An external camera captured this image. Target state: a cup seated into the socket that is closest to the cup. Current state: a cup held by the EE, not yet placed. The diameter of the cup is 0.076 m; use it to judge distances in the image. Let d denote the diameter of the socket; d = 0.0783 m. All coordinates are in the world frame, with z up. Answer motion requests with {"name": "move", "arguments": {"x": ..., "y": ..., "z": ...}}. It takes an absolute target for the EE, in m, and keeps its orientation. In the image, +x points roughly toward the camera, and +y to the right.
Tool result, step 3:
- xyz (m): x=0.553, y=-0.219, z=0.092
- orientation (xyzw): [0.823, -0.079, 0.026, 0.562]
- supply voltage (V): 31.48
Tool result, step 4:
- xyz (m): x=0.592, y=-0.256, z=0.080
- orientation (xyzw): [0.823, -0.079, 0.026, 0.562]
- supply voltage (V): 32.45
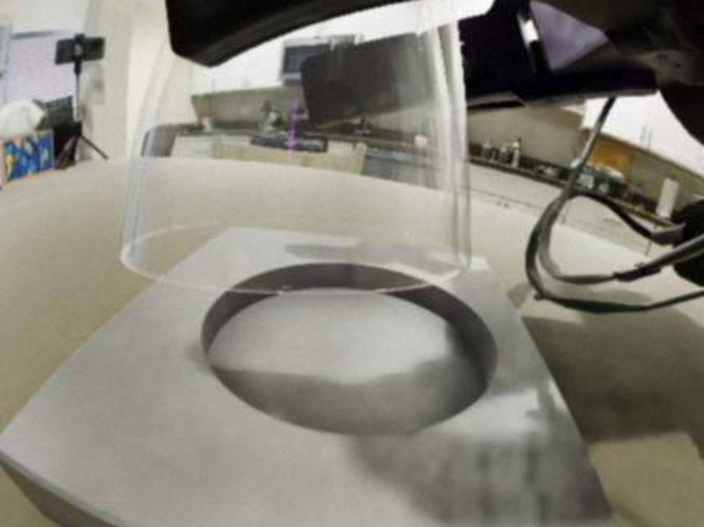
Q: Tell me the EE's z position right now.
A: 0.080
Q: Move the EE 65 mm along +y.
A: {"name": "move", "arguments": {"x": 0.592, "y": -0.191, "z": 0.080}}
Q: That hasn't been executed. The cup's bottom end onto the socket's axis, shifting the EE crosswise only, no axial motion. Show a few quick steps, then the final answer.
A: Now at x=0.592, y=-0.256, z=0.080
Move by x=-0.006, y=0.015, z=0.000
x: 0.592 - 0.006 = 0.586
y: -0.256 + 0.015 = -0.241
z: 0.080 + 0.000 = 0.080
Final answer: {"name": "move", "arguments": {"x": 0.586, "y": -0.241, "z": 0.080}}
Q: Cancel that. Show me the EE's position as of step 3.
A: x=0.553, y=-0.219, z=0.092
